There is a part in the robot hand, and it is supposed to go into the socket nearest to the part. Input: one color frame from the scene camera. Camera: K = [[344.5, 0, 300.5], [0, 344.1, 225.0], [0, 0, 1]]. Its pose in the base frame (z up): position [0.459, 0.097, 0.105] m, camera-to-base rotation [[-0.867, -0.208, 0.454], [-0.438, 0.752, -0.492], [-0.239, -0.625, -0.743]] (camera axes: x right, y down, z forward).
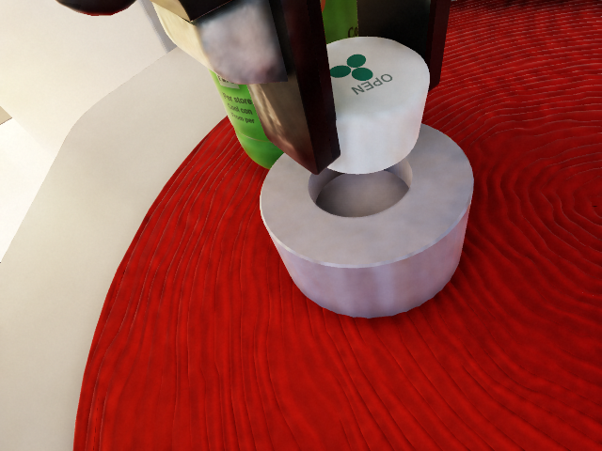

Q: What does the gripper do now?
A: Tilt the part's back end 7 degrees left and 8 degrees farther from the camera, pivoting on its leading end. Shift the part 1.9 mm left and 1.2 mm farther from the camera. Then slide it straight in.

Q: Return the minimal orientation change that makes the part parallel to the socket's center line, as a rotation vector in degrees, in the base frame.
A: [4, 10, 0]

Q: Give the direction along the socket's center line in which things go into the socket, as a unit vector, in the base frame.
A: [0.00, 0.00, -1.00]

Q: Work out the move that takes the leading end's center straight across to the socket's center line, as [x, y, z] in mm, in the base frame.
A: [2.2, -0.2, 0.0]

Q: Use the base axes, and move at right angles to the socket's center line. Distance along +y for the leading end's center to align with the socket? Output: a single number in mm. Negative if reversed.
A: -0.2

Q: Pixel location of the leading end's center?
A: (358, 131)

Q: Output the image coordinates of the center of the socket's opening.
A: (358, 178)

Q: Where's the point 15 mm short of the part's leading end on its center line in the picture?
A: (359, 81)

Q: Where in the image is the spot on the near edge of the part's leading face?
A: (364, 176)

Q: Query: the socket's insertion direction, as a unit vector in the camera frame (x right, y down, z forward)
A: [0.24, 0.63, 0.74]

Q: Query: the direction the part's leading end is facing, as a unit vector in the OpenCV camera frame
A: [0.12, 0.52, 0.85]

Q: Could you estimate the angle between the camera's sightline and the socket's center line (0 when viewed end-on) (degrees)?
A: 47 degrees

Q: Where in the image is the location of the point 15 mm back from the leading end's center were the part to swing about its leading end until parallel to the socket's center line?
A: (350, 77)

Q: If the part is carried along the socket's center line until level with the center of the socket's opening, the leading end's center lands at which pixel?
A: (364, 179)
